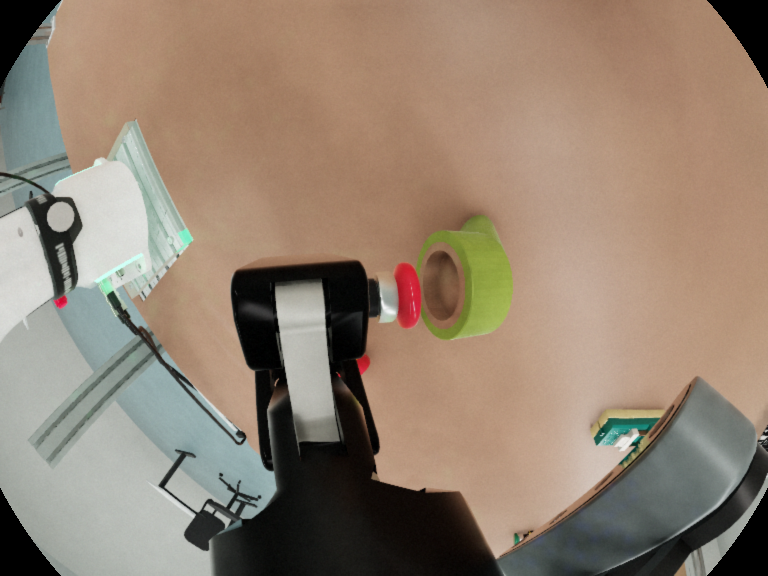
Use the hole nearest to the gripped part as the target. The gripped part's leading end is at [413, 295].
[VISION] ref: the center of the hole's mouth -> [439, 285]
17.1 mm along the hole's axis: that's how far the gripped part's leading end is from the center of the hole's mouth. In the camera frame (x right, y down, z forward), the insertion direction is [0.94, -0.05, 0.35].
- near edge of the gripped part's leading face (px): [423, 294]
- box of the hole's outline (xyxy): [423, 250, 459, 320]
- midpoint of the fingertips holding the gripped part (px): [296, 300]
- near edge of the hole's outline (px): [459, 284]
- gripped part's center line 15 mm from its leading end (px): [389, 296]
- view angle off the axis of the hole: 58.9 deg
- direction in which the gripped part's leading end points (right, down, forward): [0.97, -0.06, 0.22]
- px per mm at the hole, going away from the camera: 0.8
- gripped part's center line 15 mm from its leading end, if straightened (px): [390, 296]
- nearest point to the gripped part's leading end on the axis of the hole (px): [414, 286]

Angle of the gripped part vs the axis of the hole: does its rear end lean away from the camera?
yes

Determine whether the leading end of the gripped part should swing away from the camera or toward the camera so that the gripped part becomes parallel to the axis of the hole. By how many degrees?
away, 7.9 deg

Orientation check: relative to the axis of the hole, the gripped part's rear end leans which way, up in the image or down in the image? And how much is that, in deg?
down, 0.5 deg
